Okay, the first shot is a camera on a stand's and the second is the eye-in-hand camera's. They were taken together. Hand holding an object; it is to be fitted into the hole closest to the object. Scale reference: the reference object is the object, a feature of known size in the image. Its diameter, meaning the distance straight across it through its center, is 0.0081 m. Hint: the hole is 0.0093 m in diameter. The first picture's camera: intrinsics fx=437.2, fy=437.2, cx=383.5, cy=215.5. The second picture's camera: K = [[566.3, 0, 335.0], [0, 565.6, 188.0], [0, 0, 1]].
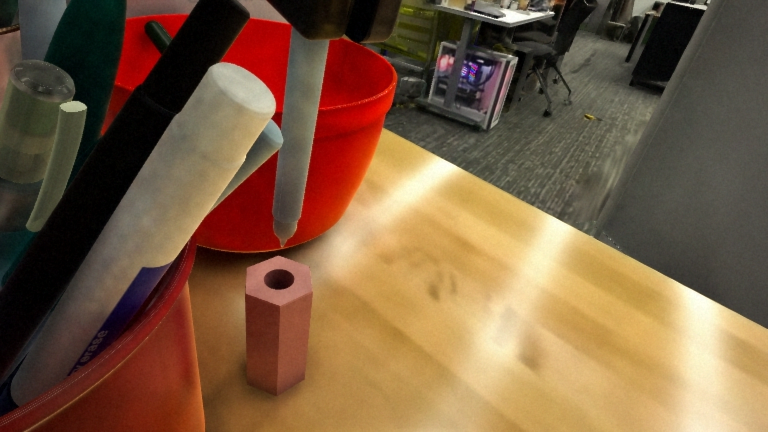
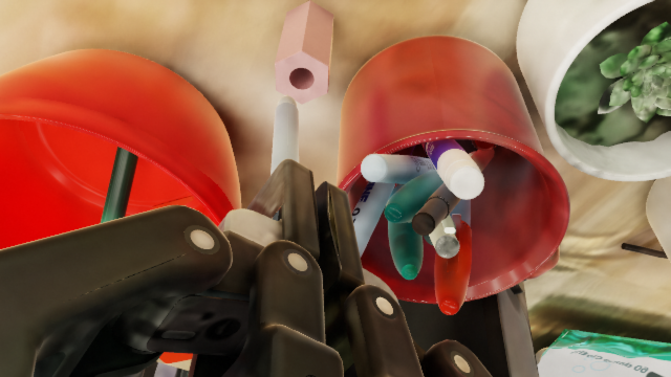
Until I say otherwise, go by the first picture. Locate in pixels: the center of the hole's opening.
[279, 279]
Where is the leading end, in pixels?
[282, 246]
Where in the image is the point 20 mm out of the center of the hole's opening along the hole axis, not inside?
[281, 227]
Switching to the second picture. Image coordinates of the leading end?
[287, 95]
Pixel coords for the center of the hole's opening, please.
[301, 78]
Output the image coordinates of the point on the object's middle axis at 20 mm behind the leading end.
[286, 121]
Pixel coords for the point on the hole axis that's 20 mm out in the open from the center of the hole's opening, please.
[297, 108]
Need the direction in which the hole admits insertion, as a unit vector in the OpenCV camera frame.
[0.04, -0.66, 0.75]
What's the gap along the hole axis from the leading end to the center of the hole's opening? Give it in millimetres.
9.1 mm
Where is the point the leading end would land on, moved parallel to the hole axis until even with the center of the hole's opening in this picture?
[289, 82]
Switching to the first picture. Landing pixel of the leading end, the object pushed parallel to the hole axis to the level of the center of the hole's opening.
[281, 268]
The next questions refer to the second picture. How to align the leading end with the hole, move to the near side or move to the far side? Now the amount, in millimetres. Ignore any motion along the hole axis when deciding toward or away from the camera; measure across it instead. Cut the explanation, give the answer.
2.4 mm to the near side
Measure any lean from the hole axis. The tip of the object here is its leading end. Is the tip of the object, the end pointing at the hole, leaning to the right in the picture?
No
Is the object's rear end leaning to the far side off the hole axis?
no
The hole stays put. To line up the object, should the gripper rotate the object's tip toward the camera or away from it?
Rotate the tip 7° toward the camera.
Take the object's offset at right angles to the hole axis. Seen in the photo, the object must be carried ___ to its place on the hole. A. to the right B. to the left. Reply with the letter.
A
